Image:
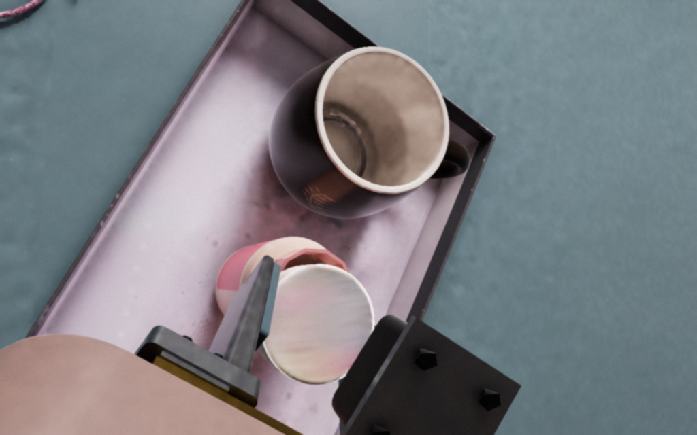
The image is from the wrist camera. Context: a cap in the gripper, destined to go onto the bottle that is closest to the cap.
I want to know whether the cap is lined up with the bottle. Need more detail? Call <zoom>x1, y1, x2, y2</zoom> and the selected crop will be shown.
<zoom>160, 150, 400, 390</zoom>
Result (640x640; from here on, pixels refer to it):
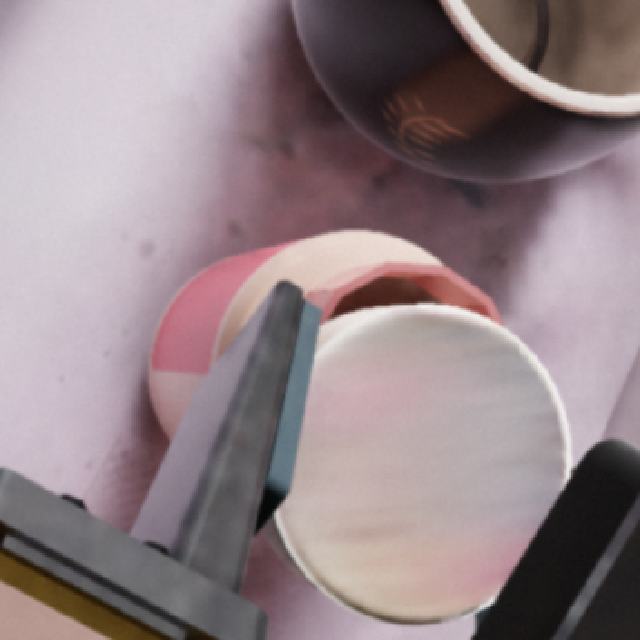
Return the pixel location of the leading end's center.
(387, 452)
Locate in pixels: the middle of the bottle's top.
(411, 377)
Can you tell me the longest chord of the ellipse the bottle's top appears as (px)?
235
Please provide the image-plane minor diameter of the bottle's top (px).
216
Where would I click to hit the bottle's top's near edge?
(299, 360)
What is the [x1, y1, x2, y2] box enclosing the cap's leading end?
[242, 307, 520, 601]
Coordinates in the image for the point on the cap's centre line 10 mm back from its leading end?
(408, 458)
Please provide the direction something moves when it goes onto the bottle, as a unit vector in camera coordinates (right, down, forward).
[-0.40, 0.11, 0.91]
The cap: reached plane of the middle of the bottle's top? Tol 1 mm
No
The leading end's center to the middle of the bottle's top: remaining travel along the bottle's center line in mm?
9.9 mm
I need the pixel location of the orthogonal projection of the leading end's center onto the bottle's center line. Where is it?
(435, 379)
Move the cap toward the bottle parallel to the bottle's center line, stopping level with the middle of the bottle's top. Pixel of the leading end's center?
(364, 447)
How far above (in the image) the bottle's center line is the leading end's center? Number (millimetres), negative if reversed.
-11.1
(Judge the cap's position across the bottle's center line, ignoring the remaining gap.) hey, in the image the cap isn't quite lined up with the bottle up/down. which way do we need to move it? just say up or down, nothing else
up
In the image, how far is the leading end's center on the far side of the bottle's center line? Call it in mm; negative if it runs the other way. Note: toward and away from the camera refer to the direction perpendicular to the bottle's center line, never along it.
-5.7
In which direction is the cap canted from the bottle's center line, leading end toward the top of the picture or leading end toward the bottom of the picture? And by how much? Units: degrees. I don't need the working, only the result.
0 degrees
